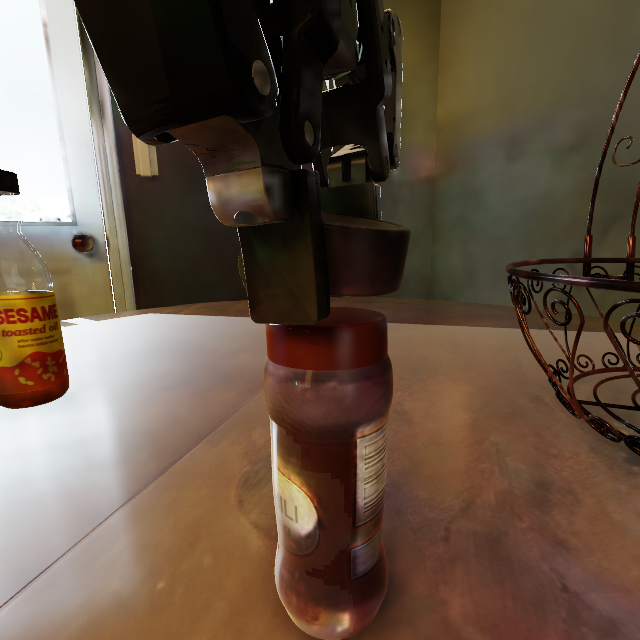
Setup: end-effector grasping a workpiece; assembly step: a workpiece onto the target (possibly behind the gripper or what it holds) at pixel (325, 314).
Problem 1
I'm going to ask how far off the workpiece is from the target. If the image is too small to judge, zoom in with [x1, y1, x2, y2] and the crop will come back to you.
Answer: [210, 150, 450, 390]
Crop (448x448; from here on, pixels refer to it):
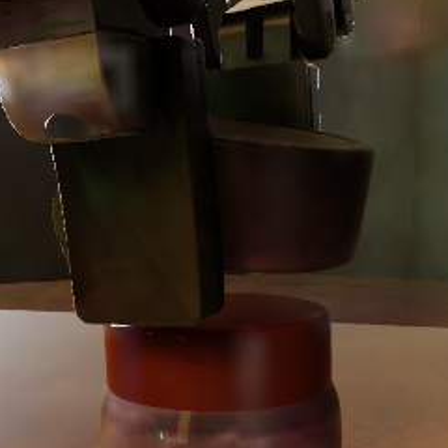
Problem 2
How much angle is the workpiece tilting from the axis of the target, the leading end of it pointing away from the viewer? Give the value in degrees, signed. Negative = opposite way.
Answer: 8.9
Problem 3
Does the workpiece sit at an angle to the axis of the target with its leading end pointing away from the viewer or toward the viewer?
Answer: Away
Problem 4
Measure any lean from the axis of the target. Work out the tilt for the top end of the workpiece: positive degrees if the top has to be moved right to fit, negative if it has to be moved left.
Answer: -7.8°
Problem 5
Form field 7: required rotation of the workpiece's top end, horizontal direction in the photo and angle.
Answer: Left, 7.8°
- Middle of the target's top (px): (216, 306)
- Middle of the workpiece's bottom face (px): (214, 234)
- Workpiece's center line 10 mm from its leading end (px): (221, 178)
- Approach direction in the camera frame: [0.02, 0.98, 0.20]
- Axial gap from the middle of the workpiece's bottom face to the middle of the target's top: 13.2 mm
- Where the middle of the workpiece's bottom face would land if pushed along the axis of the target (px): (216, 306)
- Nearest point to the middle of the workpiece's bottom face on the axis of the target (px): (214, 234)
